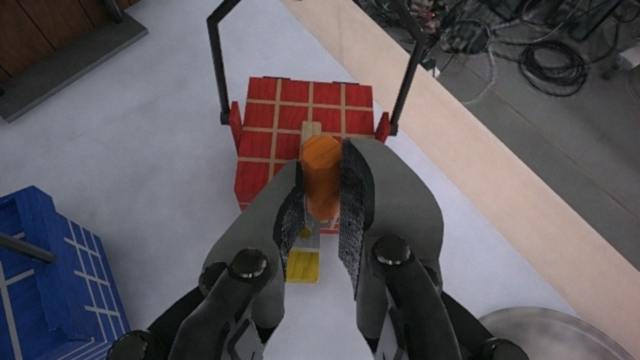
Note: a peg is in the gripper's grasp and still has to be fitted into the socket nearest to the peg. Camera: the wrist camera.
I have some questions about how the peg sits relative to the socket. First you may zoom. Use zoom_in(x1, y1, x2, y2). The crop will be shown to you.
zoom_in(260, 170, 360, 270)
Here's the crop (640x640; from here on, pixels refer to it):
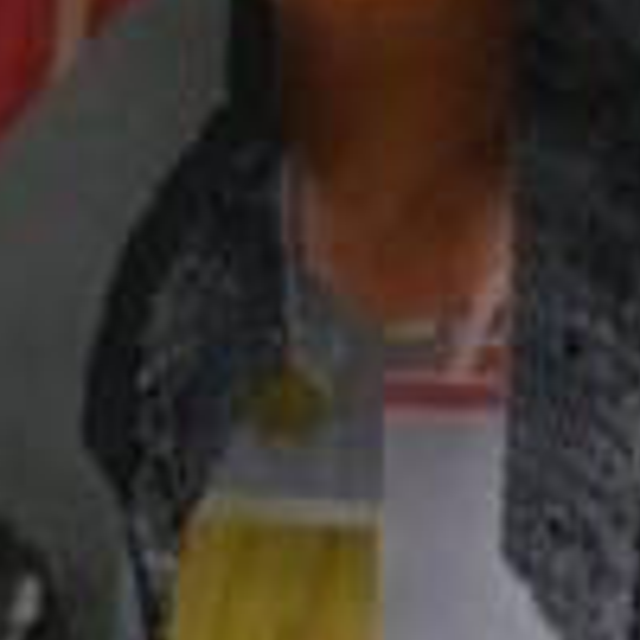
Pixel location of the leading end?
(410, 317)
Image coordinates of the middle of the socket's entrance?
(284, 387)
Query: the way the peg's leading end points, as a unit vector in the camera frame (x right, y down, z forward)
[0.02, 0.47, 0.88]
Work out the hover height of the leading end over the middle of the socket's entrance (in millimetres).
16.6
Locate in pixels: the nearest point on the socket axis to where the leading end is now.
(294, 318)
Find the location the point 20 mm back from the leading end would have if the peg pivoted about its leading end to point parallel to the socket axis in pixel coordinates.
(438, 215)
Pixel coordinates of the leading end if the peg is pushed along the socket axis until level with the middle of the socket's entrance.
(390, 386)
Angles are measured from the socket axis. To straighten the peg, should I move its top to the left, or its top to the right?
Top to the right
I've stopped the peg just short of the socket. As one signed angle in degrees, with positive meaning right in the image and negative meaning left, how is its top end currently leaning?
-6°
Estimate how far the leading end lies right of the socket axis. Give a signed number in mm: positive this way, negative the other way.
8.2
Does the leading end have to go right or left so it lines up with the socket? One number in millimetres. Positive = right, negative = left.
-8.2
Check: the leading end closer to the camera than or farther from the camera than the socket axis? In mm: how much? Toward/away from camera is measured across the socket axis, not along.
1.9 mm farther
